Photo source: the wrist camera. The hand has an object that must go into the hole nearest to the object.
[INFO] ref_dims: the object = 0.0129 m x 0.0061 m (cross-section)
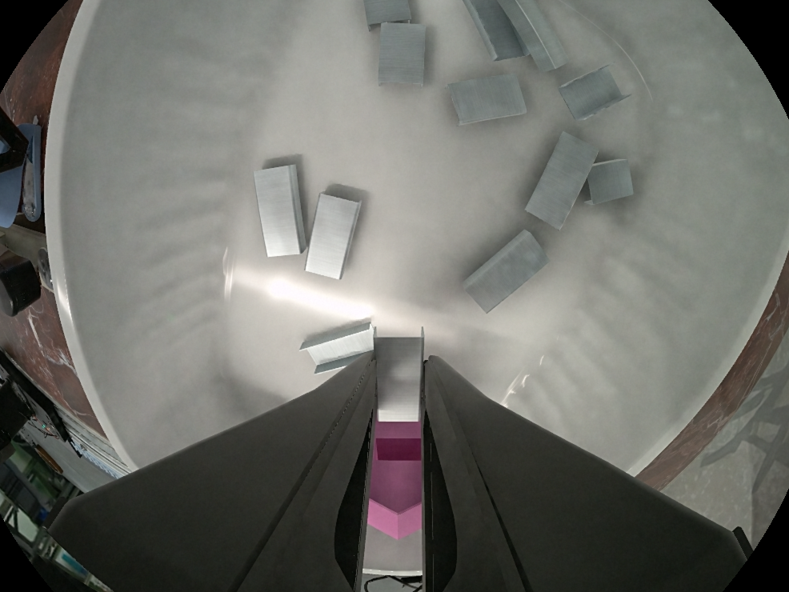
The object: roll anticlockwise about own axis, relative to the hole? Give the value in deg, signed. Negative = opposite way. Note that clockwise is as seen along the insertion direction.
0
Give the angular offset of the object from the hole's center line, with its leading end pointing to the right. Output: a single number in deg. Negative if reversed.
0
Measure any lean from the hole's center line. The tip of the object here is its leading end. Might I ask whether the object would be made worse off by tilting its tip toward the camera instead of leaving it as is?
Yes
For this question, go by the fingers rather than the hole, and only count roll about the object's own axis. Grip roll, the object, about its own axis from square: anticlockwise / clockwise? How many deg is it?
1 degree anticlockwise
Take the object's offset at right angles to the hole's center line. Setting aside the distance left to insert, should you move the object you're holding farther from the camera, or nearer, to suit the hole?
Nearer
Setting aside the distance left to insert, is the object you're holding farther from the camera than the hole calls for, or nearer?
Farther
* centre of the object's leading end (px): x=398, y=414
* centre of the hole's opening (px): x=399, y=449
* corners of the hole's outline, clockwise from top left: x=375, y=438, x=423, y=438, x=424, y=460, x=373, y=460
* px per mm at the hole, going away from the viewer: 2.3
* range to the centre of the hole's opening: 10.6 cm
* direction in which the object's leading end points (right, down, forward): [0.02, 0.93, 0.38]
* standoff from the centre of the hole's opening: 15 mm
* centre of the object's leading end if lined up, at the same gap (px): x=398, y=420
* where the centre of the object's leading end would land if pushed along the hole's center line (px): x=399, y=444
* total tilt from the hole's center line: 5 degrees
